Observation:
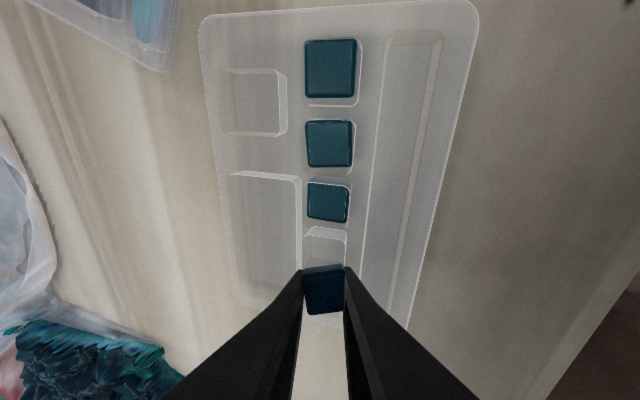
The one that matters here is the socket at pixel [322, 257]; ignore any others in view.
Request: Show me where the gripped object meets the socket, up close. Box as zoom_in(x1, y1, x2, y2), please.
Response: zoom_in(260, 220, 380, 340)
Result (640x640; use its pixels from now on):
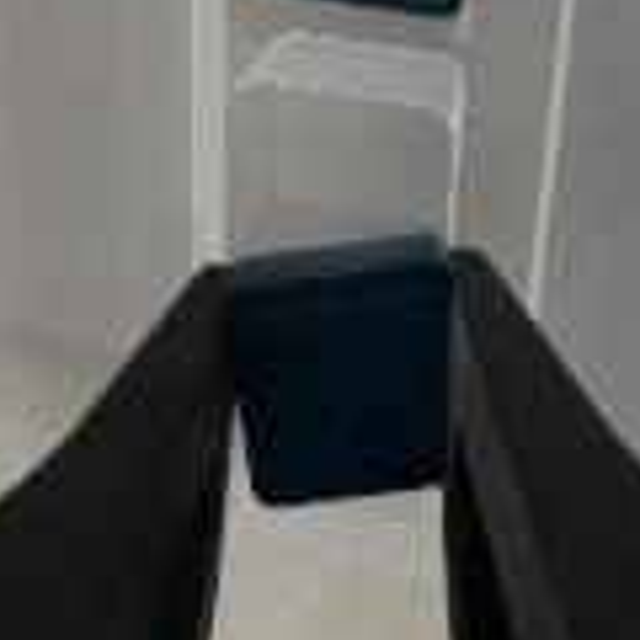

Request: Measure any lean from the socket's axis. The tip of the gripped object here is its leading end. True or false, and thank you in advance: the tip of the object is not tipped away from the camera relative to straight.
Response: False

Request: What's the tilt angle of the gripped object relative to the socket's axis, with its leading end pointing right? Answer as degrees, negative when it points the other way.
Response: -9

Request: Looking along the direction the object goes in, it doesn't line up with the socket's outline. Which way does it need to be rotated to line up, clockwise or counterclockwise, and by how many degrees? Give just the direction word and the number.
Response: clockwise 12

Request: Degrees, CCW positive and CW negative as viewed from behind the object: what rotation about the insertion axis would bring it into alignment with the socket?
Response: -12°

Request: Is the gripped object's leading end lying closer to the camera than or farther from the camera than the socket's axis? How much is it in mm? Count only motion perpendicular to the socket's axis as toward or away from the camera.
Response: 8 mm farther

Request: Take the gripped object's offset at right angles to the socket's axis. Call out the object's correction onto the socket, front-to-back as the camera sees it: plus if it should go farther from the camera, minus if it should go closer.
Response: -8 mm

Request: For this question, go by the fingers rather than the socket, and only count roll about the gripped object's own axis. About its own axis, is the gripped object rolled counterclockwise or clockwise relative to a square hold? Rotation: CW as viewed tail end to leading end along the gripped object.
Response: counterclockwise

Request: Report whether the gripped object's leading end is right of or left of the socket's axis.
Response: right

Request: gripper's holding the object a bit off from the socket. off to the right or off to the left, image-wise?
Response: to the right

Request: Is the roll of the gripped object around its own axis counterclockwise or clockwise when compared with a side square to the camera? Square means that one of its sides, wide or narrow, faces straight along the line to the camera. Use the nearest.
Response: counterclockwise
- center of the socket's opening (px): [335, 199]
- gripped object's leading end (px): [351, 338]
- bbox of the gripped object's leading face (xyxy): [226, 220, 474, 453]
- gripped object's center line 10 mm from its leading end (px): [353, 397]
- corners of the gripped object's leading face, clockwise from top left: [226, 251], [444, 220], [474, 424], [261, 453]
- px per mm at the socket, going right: 10.5
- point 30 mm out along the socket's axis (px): [238, 436]
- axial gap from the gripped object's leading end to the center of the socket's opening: 7 mm
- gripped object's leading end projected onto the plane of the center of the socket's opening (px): [368, 286]
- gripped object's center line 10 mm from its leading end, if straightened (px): [325, 418]
